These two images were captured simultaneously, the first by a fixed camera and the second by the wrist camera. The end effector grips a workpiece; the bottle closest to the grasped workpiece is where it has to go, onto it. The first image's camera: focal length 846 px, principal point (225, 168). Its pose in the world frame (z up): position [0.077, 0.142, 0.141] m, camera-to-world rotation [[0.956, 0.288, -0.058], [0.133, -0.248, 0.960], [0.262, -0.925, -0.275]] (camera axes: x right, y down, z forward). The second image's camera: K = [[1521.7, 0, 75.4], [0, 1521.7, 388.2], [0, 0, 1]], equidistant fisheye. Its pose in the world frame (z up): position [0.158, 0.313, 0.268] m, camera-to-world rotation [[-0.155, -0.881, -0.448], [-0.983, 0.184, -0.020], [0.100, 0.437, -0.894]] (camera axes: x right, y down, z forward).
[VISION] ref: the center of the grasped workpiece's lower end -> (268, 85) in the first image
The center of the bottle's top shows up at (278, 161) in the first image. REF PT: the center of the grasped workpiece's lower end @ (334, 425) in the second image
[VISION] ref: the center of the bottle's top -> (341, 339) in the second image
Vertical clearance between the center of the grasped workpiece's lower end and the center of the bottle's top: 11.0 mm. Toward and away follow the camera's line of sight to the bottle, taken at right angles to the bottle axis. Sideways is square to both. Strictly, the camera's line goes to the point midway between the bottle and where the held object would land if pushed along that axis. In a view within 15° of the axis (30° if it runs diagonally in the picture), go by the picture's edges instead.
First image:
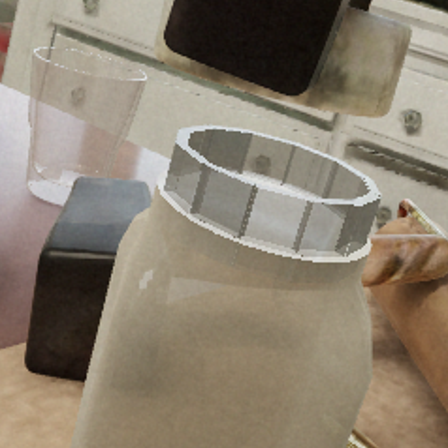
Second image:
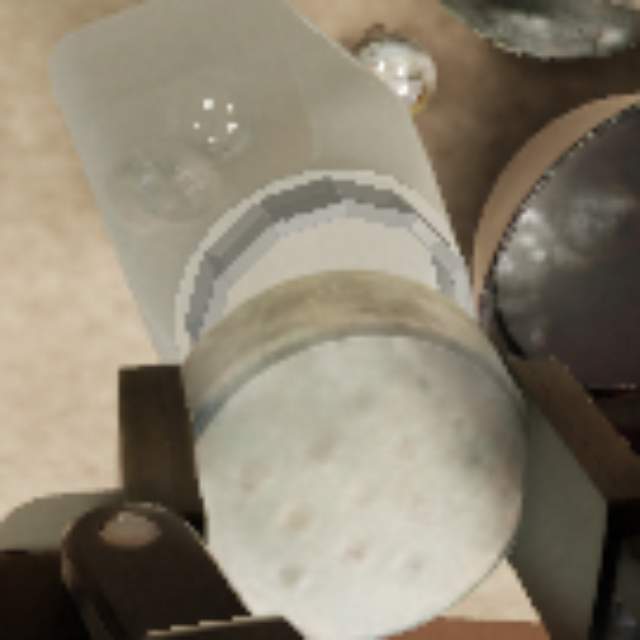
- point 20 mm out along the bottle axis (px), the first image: (313, 45)
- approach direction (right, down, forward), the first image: [-0.26, 0.92, 0.28]
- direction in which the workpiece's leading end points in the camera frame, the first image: [-0.24, 0.95, 0.19]
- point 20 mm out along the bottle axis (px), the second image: (387, 414)
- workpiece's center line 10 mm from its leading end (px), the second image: (349, 470)
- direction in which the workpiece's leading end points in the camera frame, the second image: [-0.02, -0.48, 0.88]
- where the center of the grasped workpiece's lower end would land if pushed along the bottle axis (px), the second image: (311, 384)
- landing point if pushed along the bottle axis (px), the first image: (250, 146)
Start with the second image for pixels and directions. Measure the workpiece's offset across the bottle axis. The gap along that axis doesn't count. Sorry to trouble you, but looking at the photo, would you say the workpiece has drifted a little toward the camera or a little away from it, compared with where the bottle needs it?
away
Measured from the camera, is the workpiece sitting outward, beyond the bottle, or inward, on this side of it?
Outward
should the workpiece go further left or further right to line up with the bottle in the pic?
further right
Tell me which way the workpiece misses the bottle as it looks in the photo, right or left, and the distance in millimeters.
Left, 5.9 millimeters
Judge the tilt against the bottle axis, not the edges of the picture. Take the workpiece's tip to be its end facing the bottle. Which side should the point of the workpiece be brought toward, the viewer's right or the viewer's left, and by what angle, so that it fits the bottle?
The viewer's left, 5°
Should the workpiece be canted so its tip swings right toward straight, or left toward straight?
Left
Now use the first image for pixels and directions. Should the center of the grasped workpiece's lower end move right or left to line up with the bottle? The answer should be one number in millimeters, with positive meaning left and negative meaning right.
-5.1
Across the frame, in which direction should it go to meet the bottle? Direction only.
right
